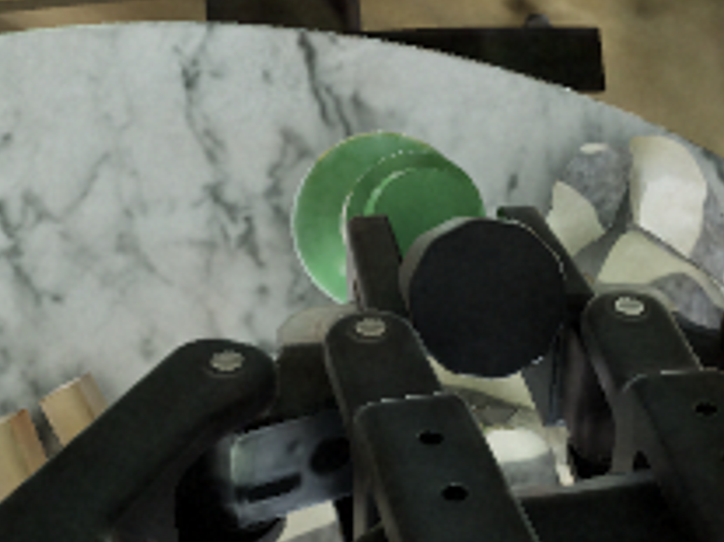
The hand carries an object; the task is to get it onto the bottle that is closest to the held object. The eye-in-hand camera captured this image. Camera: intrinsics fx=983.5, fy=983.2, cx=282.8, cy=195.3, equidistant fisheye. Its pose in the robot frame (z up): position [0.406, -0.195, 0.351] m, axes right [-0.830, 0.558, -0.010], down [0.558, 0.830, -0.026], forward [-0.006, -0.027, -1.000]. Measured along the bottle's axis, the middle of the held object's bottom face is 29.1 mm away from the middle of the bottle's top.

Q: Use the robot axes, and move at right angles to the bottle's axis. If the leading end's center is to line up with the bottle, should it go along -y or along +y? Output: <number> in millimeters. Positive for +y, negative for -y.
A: -10

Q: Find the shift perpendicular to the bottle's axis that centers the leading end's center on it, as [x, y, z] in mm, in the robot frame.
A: [-3.8, -9.9, 0.0]

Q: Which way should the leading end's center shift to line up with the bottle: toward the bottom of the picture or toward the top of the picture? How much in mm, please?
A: Up, 10 mm

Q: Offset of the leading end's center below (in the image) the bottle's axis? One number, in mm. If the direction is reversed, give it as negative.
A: 10

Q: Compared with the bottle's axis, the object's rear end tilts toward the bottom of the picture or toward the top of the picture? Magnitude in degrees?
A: Down, 1°

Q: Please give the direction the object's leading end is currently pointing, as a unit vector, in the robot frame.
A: [0.00, -0.01, -1.00]
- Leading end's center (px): [468, 292]
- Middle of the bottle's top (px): [427, 223]
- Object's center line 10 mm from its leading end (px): [481, 298]
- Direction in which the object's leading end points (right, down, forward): [0.00, 0.02, 1.00]
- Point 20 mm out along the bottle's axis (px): [444, 223]
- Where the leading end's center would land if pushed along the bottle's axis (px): [440, 280]
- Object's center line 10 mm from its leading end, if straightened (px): [481, 297]
